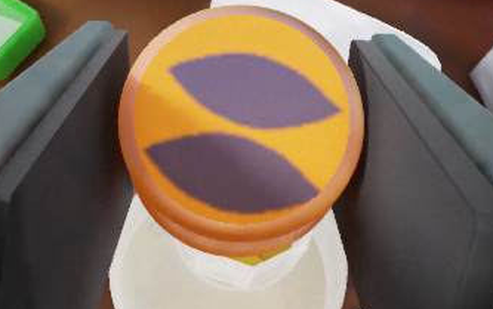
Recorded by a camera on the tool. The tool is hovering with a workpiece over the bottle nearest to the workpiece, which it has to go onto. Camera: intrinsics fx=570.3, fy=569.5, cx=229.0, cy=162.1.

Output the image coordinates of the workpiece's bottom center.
(237, 149)
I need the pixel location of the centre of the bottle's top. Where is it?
(247, 197)
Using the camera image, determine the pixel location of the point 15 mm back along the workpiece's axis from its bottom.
(240, 125)
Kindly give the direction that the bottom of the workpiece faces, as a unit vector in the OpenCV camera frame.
[-0.02, 0.19, 0.98]
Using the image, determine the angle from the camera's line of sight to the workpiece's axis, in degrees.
12.4°
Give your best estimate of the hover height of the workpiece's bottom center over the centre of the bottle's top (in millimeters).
17.2 mm
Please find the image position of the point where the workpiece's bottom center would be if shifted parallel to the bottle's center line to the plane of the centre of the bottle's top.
(230, 184)
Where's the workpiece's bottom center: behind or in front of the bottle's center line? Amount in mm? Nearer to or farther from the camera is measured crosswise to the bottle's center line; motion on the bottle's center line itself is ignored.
Behind, 1.7 mm
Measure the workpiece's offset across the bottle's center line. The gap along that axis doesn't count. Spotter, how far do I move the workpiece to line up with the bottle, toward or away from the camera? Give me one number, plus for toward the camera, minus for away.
+1.7 mm
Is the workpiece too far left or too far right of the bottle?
left
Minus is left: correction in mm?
3.7 mm
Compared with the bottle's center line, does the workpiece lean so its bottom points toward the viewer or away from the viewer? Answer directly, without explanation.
Away
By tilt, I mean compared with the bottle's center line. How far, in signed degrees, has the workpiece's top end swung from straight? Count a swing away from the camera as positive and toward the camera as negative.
-10.1°
